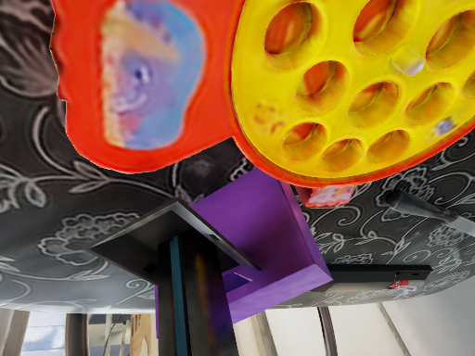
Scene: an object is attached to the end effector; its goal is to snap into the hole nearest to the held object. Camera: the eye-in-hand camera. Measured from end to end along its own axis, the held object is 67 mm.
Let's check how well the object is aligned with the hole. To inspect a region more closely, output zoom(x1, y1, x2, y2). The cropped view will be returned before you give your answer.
zoom(30, 66, 320, 356)
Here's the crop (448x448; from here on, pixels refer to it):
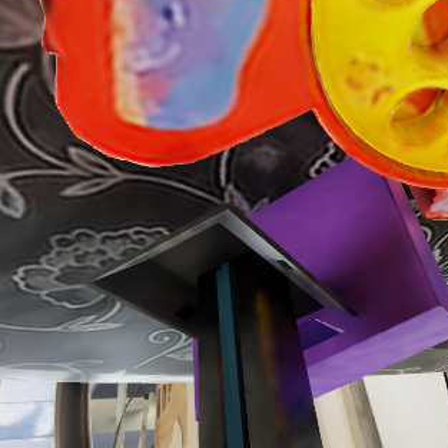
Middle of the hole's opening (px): [287, 344]
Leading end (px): [299, 328]
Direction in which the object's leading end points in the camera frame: [0.46, 0.56, 0.69]
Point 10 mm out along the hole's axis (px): [269, 336]
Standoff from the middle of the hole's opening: 1.6 mm
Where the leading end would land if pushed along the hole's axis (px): [301, 329]
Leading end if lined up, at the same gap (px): [284, 343]
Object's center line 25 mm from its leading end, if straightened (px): [251, 305]

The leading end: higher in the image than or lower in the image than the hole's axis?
Higher

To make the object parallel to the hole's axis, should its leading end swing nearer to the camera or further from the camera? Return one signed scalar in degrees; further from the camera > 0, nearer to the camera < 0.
-1

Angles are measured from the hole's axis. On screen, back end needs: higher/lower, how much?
Lower, 4°

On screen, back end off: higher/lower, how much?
Higher, 4°

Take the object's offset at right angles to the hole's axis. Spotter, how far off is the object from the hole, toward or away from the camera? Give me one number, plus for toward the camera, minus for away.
+3.1 mm

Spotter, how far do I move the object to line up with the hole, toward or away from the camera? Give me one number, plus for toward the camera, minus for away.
-3.1 mm
